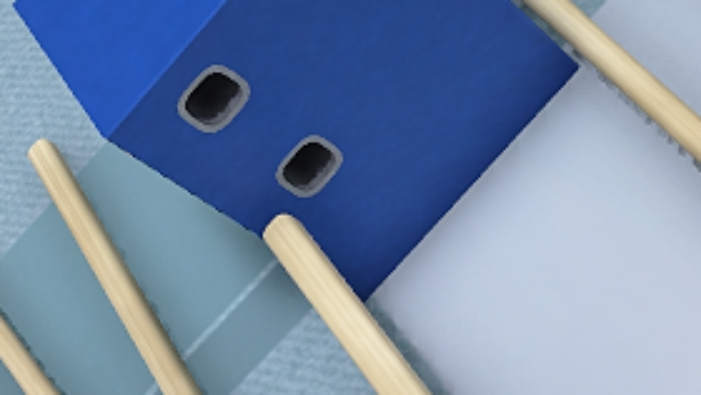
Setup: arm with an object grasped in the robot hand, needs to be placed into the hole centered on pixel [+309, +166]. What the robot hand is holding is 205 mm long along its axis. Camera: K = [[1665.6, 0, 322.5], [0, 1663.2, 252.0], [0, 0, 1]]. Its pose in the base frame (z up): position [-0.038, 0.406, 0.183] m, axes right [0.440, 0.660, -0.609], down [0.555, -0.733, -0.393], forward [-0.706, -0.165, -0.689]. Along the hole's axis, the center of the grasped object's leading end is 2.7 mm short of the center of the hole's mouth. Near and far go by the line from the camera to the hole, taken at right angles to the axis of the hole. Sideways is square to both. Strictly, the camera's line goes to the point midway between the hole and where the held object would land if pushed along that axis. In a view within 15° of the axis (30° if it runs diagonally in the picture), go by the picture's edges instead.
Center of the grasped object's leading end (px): (280, 228)
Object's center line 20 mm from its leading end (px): (343, 312)
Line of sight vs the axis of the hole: 43°
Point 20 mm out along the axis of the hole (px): (375, 244)
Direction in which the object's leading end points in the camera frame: [-0.44, -0.57, 0.70]
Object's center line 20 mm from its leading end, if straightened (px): (344, 310)
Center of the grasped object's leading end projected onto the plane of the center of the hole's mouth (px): (272, 218)
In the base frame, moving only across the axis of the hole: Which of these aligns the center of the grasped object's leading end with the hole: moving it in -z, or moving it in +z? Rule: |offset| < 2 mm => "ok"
ok
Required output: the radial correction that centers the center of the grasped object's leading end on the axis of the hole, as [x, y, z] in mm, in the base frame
[0.0, 9.2, 1.2]
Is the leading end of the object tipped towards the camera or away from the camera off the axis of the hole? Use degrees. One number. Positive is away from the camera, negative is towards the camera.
-1
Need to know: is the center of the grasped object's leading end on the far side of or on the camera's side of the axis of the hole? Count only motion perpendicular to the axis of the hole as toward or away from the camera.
Far side
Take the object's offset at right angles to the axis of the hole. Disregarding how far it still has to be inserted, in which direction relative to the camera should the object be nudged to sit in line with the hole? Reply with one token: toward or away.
toward
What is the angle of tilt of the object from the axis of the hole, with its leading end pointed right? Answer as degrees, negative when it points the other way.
1
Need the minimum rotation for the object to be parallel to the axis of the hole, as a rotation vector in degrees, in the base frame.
[0, 0, 1]
